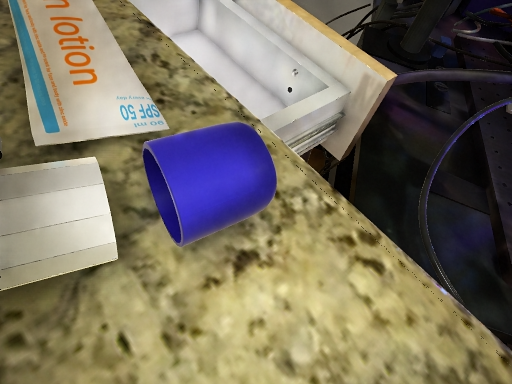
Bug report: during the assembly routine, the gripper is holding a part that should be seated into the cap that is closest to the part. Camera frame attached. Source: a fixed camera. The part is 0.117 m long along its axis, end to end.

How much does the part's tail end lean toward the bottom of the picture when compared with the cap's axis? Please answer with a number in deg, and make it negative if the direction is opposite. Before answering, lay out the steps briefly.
Leading end at (106, 209)
20 mm back along its center line: (30, 224)
If it were straight, that would be at (33, 232)
The difference has a component of 8.7 px toward the top of the picture
At about 3.55 px/mm, that's 8.7 / 3.55 = 2.5 mm
Its tail end leans asin(2.5 / 20) = 7° that way, so its leading end points toward the bottom of the picture
So: -7

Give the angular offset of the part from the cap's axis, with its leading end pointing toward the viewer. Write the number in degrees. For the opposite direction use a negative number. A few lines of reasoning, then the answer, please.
Leading end at (106, 209)
20 mm back along its center line: (30, 224)
If it were straight, that would be at (33, 232)
The difference has a component of 0.6 px toward the viewer
At about 0.69 px/mm, that's 0.6 / 0.69 = 0.9 mm
Its tail end leans asin(0.9 / 20) = 3° that way, so its leading end points away from the viewer
So: -3

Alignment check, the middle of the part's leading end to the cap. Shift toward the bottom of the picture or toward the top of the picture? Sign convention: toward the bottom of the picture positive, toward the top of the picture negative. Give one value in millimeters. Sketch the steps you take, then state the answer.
Leading end at (106, 209), cap at (161, 196)
Gap along the axis ≈ 17.6 mm
Pushed straight in, it lands at (161, 191)
Its miss has a component of 5.3 px toward the top of the picture
Scale that way ≈ 2.99 px/mm
Offset = 5.3 / 2.99 = 1.8 mm
So: 1.8

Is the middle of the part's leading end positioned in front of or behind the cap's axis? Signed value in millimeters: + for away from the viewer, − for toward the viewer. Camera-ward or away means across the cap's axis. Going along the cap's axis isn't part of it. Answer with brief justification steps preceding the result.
Leading end at (106, 209), cap at (161, 196)
Gap along the axis ≈ 17.6 mm
Pushed straight in, it lands at (161, 191)
Its miss has a component of 1.5 px toward the viewer
Scale that way ≈ 0.51 px/mm
Offset = 1.5 / 0.51 = 2.9 mm
So: -2.9
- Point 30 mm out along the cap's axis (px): (65, 228)
